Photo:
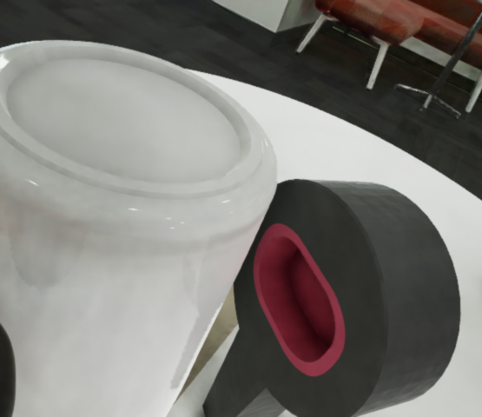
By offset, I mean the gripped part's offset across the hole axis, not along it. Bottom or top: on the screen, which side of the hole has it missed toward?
bottom
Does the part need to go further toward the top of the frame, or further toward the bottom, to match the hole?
Further toward the top
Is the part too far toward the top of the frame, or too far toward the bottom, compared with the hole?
Too far toward the bottom
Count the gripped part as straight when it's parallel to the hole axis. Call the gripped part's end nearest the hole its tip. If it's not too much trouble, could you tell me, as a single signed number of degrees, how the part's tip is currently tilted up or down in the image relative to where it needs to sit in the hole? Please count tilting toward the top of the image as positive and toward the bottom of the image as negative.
-3°
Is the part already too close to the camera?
Yes
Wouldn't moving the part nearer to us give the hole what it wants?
No
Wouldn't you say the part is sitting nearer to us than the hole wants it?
Yes
